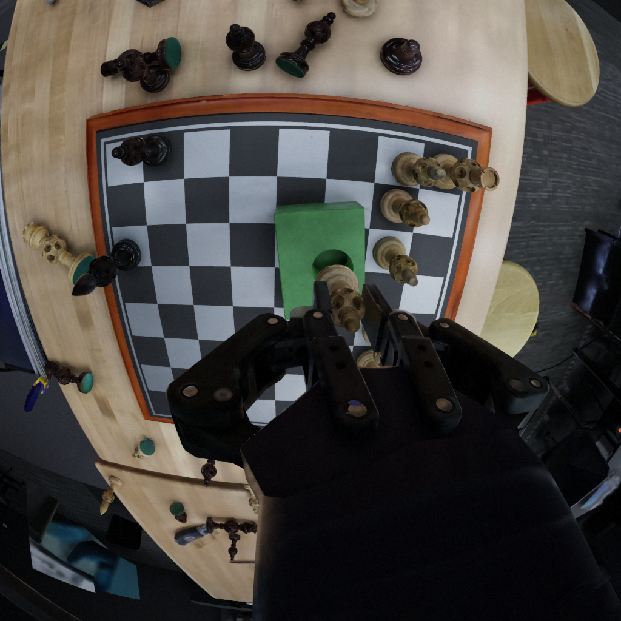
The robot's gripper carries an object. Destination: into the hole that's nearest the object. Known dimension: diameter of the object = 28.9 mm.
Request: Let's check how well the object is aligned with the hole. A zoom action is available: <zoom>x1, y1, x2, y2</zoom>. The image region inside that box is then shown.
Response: <zoom>250, 220, 410, 380</zoom>
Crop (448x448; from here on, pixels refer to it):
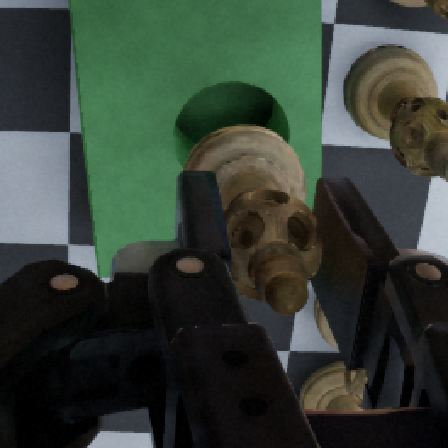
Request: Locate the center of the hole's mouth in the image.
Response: [231, 137]
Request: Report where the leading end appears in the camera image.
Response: [241, 181]
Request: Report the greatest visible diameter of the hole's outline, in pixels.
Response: 117 px
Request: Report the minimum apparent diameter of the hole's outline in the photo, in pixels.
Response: 109 px
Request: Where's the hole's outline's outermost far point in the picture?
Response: [245, 189]
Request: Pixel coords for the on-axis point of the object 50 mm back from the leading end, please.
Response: [270, 260]
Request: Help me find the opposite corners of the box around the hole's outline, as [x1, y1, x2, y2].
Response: [173, 81, 289, 191]
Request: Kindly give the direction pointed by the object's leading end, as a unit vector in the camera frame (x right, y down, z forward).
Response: [-0.03, -0.36, 0.93]
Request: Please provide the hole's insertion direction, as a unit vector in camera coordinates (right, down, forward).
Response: [-0.02, -0.47, 0.88]
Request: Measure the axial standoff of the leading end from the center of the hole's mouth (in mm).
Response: 30.7 mm
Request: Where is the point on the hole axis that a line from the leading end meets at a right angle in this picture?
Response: [243, 182]
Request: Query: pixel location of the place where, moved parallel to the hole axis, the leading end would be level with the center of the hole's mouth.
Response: [229, 137]
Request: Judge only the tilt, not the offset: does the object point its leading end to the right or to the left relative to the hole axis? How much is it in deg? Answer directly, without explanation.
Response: Left, 2 degrees
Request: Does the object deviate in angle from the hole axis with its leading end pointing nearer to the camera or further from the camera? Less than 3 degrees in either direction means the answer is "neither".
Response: Further
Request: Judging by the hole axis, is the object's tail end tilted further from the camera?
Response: No
